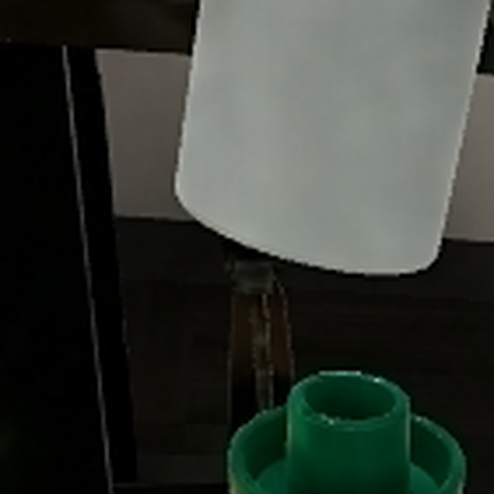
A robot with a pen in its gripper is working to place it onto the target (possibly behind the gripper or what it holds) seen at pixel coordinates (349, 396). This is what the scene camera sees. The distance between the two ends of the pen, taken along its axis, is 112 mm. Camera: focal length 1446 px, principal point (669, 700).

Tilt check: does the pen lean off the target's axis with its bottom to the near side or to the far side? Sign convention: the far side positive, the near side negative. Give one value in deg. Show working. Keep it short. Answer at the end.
If it were straight, the pen would be seen about 68° from end-on
It's seen about 74° from end-on
Its top leans 74 - 68 = 6° to the far side, so its bottom points to the near side
=> -6
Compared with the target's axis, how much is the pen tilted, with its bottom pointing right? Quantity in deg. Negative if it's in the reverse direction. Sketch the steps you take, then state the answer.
Bottom at (309, 226)
10 mm back along its center line: (334, 81)
If it were straight, that would be at (309, 80)
The difference has a component of 24.8 px right
At about 15.45 px/mm, that's 24.8 / 15.45 = 1.6 mm
Its top leans asin(1.6 / 10) = 9° that way, so its bottom points left
=> -9
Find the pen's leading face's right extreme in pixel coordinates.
(436, 257)
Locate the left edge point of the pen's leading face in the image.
(174, 194)
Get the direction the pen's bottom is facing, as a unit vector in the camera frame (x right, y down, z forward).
[-0.29, 0.82, 0.50]
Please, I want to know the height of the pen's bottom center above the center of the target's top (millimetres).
14.1 mm
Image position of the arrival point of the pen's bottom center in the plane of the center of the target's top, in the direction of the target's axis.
(308, 405)
